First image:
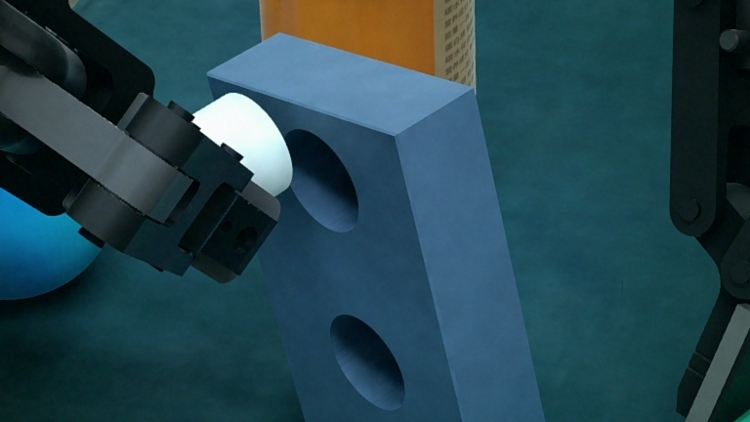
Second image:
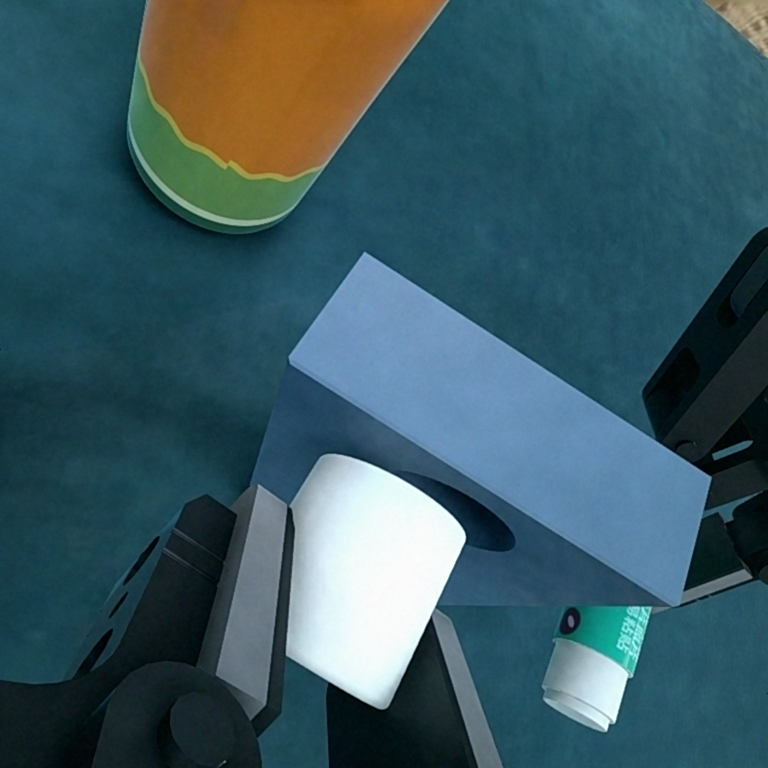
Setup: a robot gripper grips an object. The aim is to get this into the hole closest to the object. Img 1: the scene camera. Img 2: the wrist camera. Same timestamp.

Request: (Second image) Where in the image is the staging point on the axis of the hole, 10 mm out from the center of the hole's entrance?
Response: [419, 564]
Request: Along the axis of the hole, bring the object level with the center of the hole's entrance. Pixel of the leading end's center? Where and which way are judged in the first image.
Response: [277, 129]
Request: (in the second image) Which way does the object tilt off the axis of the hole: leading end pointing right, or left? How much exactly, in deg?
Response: 0.2 deg right
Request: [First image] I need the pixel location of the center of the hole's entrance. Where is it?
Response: [319, 181]
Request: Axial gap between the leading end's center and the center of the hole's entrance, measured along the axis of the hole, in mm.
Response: 6.5 mm
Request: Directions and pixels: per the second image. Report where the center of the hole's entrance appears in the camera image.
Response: [444, 512]
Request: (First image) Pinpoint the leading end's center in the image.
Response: [255, 142]
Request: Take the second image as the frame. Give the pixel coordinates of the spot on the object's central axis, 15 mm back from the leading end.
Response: [340, 592]
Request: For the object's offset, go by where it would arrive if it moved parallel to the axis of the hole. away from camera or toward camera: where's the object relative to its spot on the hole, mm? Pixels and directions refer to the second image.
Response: toward camera, 12.7 mm
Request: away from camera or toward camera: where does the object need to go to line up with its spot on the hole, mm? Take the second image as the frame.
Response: away from camera, 12.7 mm
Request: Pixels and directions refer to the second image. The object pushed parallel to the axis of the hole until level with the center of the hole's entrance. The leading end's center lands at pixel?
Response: [409, 464]
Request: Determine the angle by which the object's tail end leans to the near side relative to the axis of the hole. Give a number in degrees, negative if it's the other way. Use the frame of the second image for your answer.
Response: -1.6
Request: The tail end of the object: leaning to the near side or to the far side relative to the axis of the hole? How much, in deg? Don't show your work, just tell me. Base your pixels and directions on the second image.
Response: 1.6 deg to the far side
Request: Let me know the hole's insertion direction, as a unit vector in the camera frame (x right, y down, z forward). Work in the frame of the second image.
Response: [0.47, -0.77, 0.44]
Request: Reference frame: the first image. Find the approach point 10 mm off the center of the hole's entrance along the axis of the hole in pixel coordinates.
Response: [285, 201]
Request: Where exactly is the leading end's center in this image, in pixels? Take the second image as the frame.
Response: [390, 500]
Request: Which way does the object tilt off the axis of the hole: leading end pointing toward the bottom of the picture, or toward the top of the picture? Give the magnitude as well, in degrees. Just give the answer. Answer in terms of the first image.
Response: 1.5 deg up
